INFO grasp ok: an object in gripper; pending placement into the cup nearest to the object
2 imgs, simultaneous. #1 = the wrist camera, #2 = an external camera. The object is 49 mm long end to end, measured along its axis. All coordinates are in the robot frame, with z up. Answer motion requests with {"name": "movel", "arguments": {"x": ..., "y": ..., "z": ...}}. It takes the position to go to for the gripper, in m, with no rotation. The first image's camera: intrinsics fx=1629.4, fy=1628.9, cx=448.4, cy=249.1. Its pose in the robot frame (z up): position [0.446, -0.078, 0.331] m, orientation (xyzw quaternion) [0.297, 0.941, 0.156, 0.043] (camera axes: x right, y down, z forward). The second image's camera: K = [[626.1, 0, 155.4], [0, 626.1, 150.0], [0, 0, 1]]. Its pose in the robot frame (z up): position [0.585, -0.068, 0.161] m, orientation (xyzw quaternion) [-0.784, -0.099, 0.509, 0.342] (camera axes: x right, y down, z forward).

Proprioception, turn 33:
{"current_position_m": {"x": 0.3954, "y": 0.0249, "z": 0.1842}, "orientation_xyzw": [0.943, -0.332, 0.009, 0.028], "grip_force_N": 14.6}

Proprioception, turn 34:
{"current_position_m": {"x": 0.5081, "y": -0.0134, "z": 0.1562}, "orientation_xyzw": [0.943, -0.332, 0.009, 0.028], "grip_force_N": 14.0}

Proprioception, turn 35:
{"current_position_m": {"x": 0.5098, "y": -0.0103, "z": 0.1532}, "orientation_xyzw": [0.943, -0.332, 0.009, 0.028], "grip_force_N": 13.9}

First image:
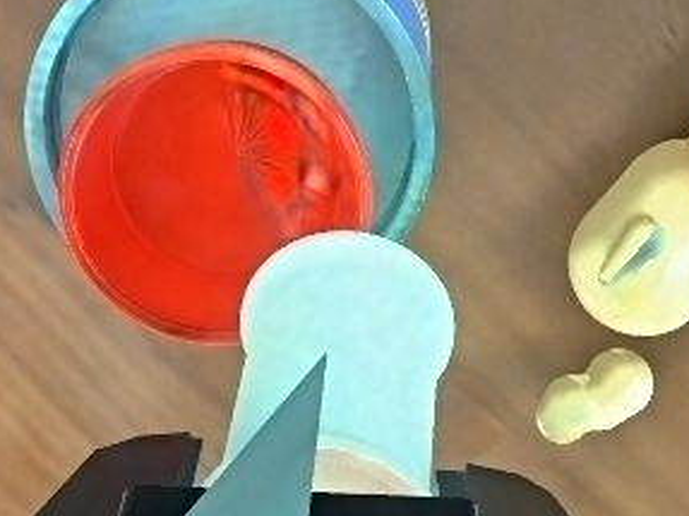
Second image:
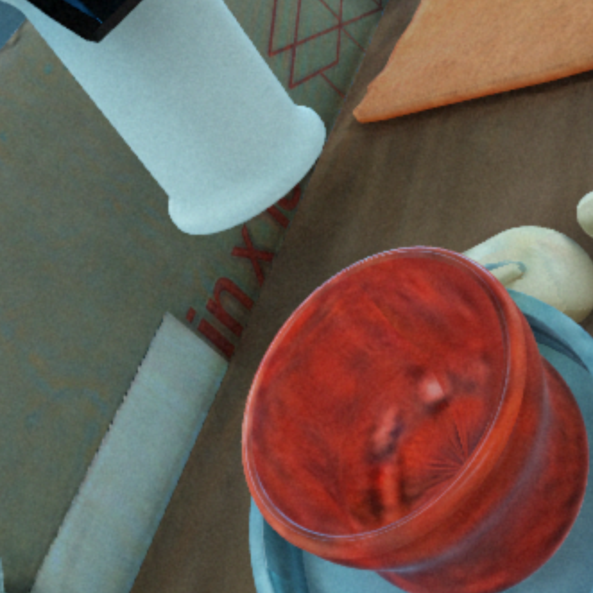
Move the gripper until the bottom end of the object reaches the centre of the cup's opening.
{"name": "movel", "arguments": {"x": 0.5215, "y": -0.0303, "z": 0.1274}}
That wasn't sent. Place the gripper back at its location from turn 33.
{"name": "movel", "arguments": {"x": 0.3954, "y": 0.0249, "z": 0.1842}}
